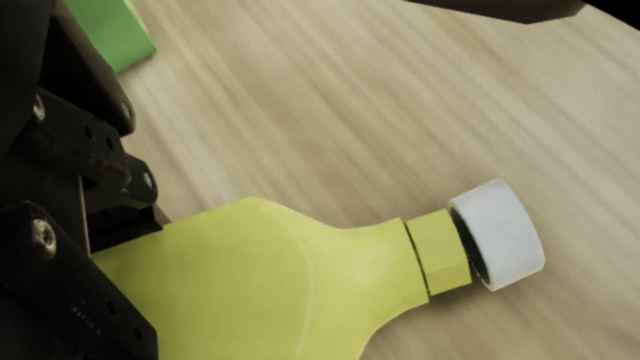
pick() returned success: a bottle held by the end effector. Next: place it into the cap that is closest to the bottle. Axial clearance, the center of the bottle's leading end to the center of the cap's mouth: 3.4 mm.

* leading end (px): (456, 245)
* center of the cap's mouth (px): (470, 245)
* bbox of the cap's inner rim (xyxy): [450, 206, 491, 285]
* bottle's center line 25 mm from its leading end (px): (368, 275)
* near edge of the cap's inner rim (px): (476, 242)
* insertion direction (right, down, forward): [0.90, -0.43, -0.01]
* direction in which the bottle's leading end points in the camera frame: [0.95, -0.32, -0.02]
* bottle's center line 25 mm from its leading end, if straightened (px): (372, 284)
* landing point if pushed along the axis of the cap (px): (468, 239)
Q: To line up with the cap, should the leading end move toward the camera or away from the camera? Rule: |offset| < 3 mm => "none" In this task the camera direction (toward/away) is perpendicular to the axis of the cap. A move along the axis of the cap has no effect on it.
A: none
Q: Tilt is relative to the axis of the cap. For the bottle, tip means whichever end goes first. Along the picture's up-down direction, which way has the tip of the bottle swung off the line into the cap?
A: Downward
